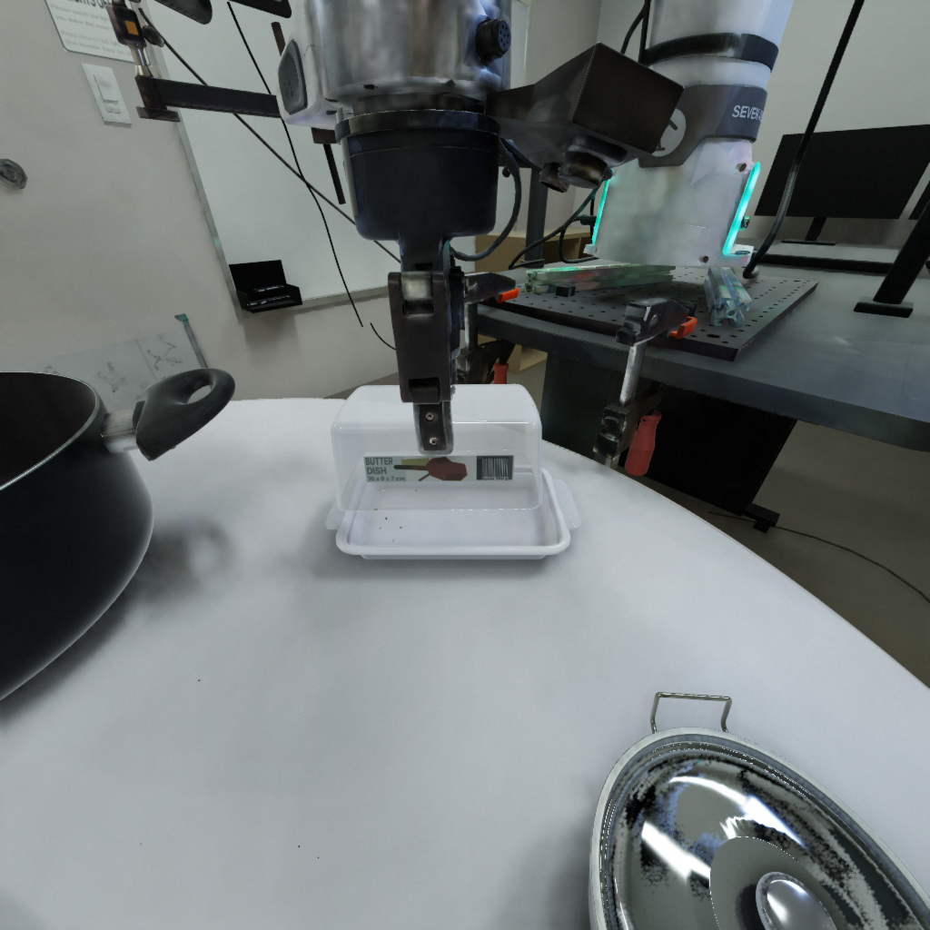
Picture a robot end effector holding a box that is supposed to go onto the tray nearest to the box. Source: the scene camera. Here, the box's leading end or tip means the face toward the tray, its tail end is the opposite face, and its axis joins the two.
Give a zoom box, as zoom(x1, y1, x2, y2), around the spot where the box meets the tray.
zoom(140, 220, 660, 740)
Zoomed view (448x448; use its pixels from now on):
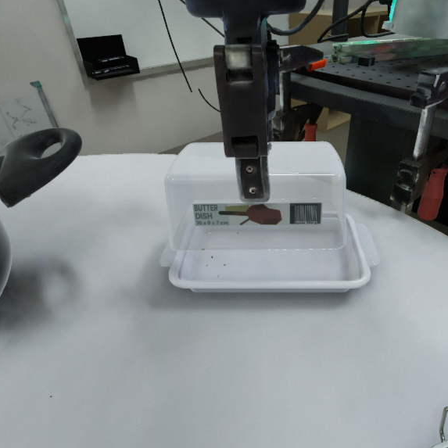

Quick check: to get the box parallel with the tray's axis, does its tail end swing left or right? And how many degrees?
0°

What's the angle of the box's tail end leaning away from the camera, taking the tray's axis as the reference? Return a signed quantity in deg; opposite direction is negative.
4

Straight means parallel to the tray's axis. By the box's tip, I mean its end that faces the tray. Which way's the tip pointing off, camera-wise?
Toward the camera.

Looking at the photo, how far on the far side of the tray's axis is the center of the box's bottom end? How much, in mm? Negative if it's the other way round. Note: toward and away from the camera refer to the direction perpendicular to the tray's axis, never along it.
20.5

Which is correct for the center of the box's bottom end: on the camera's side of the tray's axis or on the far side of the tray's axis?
far side

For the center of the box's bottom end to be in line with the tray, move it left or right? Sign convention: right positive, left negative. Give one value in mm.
9.0

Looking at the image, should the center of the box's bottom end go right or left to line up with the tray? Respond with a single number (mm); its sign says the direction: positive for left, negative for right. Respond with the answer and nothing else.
-9.0

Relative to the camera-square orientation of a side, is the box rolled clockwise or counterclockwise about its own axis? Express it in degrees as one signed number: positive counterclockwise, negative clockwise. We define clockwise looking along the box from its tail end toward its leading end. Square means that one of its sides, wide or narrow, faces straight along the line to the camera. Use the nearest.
-4

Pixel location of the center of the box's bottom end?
(259, 221)

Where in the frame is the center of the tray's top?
(270, 242)

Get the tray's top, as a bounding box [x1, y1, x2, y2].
[162, 209, 378, 285]

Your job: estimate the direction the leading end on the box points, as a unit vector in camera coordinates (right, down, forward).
[0.01, 0.86, 0.51]

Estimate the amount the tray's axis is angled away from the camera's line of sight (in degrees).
50

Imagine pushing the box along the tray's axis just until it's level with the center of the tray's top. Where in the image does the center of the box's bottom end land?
(260, 228)

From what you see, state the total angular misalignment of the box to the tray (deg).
4
